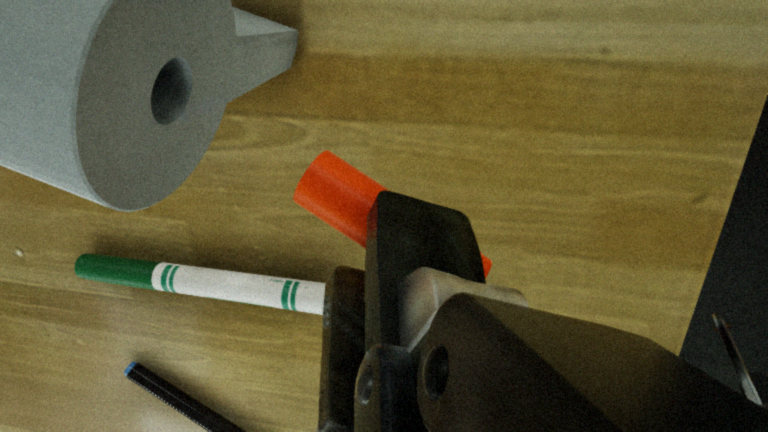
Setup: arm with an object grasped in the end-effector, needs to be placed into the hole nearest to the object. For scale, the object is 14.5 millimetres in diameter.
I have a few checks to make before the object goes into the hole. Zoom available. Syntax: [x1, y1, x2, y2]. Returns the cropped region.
[70, 0, 440, 370]
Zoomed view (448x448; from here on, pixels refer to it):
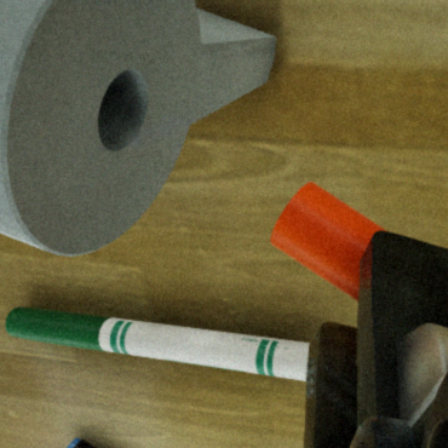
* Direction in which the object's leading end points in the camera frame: [-0.83, -0.55, 0.05]
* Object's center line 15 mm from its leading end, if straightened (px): [363, 239]
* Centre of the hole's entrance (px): [124, 111]
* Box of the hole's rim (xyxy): [97, 69, 148, 151]
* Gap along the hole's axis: 40.2 mm
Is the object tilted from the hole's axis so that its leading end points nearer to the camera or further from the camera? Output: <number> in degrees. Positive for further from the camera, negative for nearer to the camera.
1
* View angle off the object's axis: 77°
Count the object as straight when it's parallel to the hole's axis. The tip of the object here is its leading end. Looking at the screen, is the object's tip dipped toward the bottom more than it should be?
No
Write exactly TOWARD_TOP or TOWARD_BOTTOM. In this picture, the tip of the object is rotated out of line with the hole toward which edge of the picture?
TOWARD_TOP
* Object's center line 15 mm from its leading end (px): [355, 255]
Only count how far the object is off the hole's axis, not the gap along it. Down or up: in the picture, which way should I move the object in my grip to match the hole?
up
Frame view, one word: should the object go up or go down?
up
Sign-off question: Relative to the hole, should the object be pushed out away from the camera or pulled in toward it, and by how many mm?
Out away from the camera, 3.3 mm
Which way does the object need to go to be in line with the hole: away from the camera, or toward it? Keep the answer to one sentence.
It needs to go away from the camera.
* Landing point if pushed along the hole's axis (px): [104, 142]
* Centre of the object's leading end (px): [291, 212]
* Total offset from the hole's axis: 7.9 mm
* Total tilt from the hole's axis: 13°
